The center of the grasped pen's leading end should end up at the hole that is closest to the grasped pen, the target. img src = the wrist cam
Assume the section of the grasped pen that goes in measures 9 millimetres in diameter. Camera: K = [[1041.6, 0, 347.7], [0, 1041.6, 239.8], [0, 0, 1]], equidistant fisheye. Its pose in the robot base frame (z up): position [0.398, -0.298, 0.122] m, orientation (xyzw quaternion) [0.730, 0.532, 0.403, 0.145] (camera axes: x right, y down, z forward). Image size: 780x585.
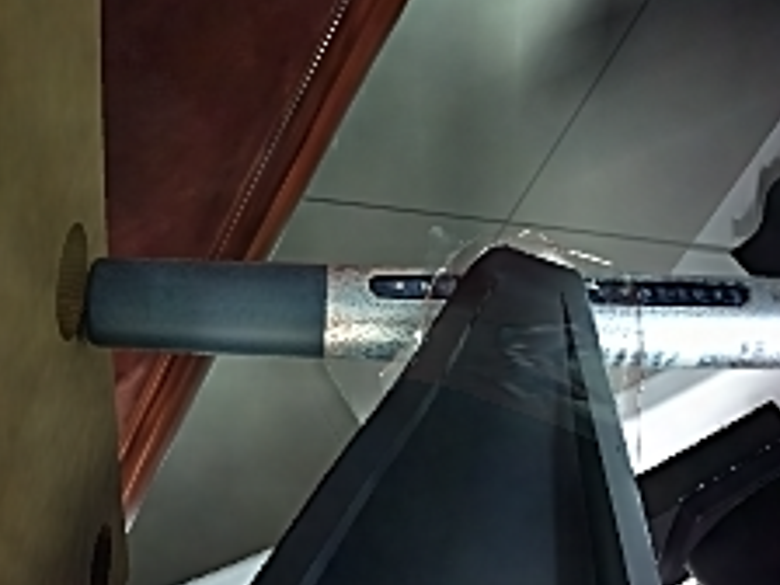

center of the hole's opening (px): (73, 281)
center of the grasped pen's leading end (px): (91, 301)
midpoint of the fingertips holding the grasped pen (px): (533, 303)
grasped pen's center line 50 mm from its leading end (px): (609, 320)
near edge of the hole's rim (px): (57, 279)
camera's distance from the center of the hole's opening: 9.7 cm
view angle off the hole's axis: 76°
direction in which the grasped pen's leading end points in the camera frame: [-1.00, -0.04, -0.04]
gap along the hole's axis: 1.1 mm
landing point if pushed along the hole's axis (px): (80, 300)
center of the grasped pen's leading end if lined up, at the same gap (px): (84, 282)
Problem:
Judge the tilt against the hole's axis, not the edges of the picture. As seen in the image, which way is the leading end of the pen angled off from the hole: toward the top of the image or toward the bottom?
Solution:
bottom
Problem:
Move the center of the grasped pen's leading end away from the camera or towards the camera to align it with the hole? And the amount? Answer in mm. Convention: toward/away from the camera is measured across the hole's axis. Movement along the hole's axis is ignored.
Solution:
towards, 3.6 mm
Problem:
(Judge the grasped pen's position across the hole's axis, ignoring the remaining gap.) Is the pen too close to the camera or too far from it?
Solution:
Too far
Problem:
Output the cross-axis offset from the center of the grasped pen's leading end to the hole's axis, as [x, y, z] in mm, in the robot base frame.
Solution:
[-3.8, 0.2, 1.1]
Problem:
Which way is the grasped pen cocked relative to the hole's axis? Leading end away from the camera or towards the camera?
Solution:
towards
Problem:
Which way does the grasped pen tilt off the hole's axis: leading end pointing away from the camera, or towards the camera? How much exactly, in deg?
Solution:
towards, 2°
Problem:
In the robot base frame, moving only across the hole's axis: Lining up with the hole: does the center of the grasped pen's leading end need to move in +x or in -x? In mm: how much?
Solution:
-x, 3.8 mm
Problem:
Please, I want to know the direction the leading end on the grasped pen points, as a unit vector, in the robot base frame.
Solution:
[-0.17, -0.89, -0.43]
